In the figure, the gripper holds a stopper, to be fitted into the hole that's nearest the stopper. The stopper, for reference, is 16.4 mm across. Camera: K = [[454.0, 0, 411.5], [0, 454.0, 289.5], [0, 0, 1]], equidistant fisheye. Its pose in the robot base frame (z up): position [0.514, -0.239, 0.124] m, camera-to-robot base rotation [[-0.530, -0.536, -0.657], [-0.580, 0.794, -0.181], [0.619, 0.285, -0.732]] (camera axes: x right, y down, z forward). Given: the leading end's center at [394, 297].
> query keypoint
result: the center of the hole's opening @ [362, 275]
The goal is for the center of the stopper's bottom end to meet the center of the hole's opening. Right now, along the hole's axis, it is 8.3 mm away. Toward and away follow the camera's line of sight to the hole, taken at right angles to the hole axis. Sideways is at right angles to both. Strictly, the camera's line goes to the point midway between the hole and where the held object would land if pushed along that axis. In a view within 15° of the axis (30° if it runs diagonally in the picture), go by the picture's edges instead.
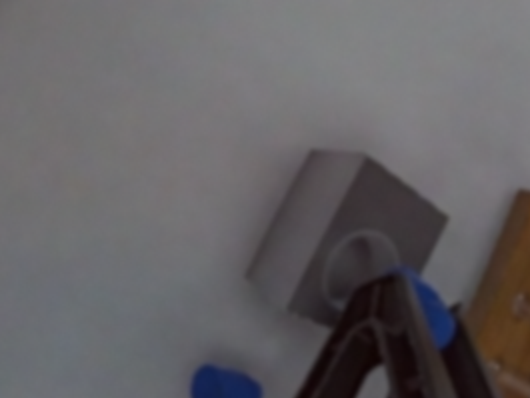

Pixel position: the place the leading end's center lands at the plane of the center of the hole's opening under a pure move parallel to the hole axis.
[375, 288]
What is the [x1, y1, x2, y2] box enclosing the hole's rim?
[326, 234, 396, 314]
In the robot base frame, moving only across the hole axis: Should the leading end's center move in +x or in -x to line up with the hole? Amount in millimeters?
5.8 mm +x
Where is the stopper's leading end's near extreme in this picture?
[370, 285]
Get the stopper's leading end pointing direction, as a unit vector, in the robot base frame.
[0.01, -0.14, -0.99]
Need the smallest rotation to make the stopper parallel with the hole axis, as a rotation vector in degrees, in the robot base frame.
[8, 1, 0]
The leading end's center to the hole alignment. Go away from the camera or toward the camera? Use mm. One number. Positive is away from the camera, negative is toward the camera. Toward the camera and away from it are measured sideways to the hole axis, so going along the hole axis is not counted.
-5.6
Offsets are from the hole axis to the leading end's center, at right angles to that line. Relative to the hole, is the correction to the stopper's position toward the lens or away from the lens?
Toward the lens
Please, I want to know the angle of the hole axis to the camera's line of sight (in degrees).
36.5
